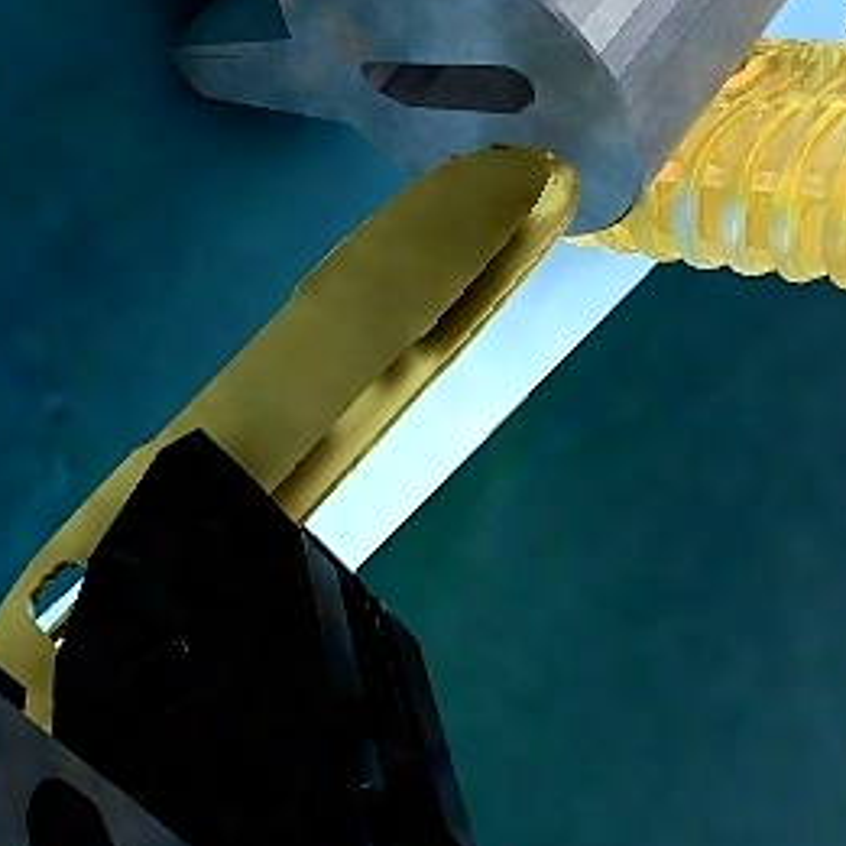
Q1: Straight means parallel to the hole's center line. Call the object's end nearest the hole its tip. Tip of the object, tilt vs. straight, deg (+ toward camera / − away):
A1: 2°

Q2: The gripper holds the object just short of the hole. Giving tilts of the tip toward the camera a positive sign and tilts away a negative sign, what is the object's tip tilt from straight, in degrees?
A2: +2°

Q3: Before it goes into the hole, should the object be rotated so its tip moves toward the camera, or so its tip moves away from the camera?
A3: It should be rotated so its tip moves away from the camera.

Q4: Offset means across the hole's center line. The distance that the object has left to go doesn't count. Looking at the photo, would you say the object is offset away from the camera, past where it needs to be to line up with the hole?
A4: No

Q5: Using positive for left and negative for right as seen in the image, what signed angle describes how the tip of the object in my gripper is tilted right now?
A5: -4°

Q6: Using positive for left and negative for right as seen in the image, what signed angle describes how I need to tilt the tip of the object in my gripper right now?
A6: 4°

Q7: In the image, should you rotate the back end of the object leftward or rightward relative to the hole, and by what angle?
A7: Rightward, 4°

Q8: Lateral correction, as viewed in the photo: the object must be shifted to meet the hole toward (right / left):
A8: Left

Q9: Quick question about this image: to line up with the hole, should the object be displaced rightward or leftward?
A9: It should be displaced leftward.
